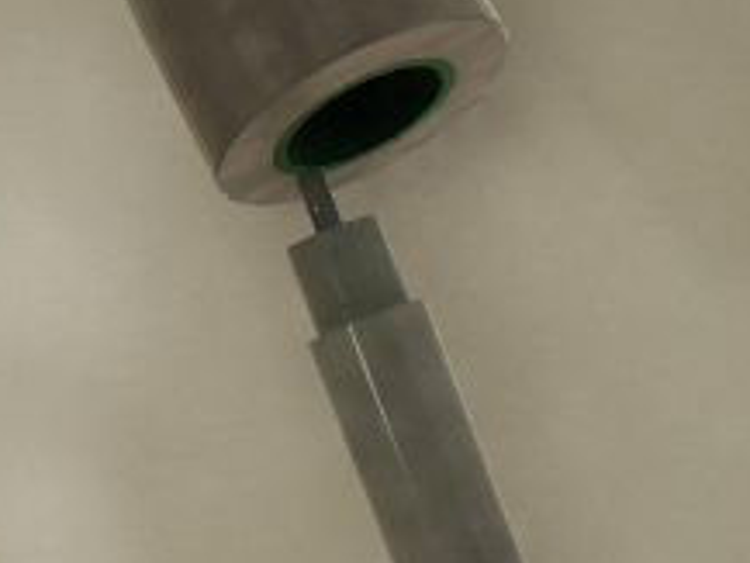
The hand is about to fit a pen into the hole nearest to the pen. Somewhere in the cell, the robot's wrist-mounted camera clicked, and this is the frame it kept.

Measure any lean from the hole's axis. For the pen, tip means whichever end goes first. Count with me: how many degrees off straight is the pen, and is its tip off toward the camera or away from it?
11 degrees, toward the camera.
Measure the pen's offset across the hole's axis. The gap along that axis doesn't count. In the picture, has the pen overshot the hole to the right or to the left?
It has overshot to the left.
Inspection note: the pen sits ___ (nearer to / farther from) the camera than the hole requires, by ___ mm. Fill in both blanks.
Nearer to, 2.7 mm
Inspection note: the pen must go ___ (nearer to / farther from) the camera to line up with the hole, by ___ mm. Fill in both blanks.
Farther from, 2.7 mm
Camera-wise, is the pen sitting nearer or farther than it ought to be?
nearer
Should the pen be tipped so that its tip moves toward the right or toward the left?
Its tip should move toward the left.
